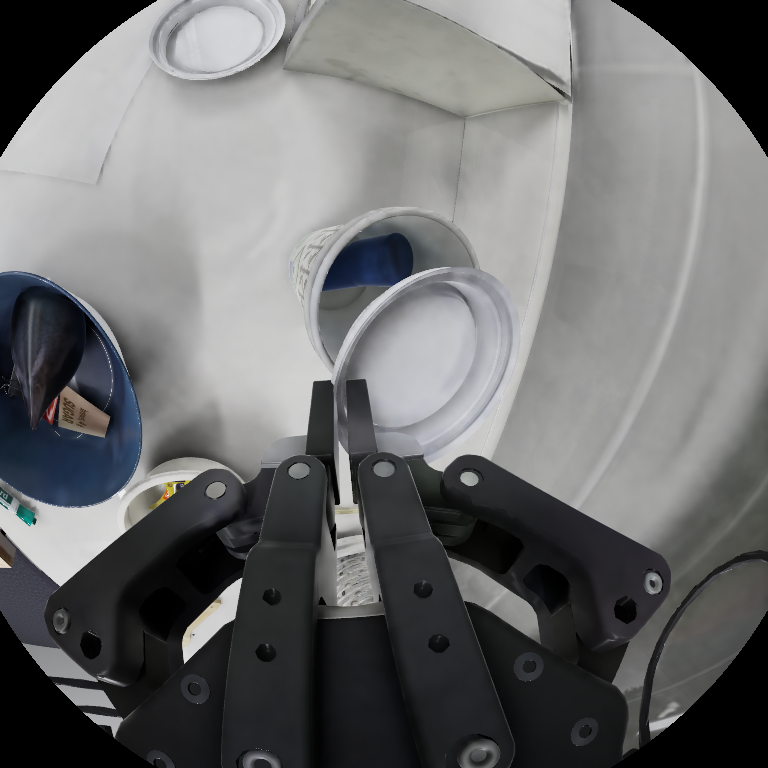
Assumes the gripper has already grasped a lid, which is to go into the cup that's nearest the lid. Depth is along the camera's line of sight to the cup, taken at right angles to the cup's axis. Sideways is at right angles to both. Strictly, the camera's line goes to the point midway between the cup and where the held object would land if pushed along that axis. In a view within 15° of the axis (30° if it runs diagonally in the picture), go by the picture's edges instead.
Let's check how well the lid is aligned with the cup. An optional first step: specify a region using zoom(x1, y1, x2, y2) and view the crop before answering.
zoom(80, 140, 510, 570)
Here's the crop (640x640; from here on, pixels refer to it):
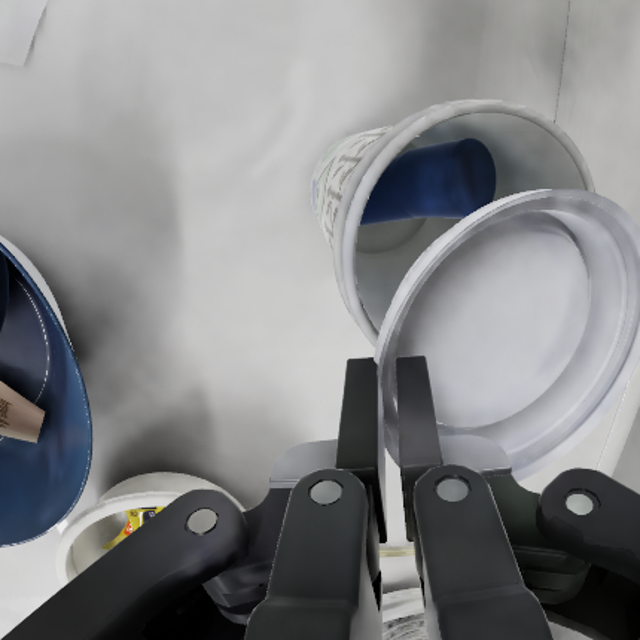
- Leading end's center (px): [498, 328]
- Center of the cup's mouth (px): [491, 252]
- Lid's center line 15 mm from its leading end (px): [528, 352]
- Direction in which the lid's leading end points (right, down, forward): [-0.47, -0.49, 0.73]
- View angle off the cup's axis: 37.0°
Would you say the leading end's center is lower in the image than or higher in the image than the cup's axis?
Lower
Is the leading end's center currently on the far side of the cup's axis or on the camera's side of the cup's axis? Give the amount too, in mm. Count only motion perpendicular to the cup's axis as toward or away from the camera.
9.3 mm to the far side
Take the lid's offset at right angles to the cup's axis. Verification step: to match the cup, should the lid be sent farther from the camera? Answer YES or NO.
NO
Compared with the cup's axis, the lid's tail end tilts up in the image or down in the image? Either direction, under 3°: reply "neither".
neither
